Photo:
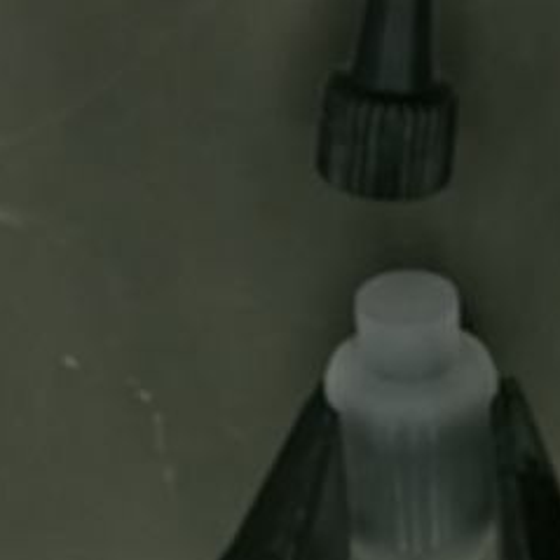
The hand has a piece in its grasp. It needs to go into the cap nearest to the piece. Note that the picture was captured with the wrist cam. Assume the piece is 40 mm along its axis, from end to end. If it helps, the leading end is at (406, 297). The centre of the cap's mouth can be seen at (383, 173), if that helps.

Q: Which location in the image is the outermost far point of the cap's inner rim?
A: (386, 150)
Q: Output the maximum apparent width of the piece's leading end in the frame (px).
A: 102 px
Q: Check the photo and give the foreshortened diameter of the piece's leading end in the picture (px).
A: 56 px
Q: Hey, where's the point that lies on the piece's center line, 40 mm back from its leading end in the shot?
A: (419, 533)
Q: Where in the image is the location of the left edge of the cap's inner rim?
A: (328, 167)
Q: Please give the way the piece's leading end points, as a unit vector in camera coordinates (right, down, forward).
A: [-0.03, -0.91, -0.40]
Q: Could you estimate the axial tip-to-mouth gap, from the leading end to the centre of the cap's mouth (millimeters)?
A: 12.5 mm
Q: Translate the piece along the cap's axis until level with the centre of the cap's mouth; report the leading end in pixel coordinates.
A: (416, 202)
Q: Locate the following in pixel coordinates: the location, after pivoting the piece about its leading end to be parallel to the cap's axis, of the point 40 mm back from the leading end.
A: (379, 533)
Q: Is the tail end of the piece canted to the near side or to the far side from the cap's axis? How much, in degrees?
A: 0°
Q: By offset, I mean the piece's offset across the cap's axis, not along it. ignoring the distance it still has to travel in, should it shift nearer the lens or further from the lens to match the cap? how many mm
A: further from the lens, 6.4 mm
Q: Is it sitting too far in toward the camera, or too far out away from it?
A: Too far in toward the camera
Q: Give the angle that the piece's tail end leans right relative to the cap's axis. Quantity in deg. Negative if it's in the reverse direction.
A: 8
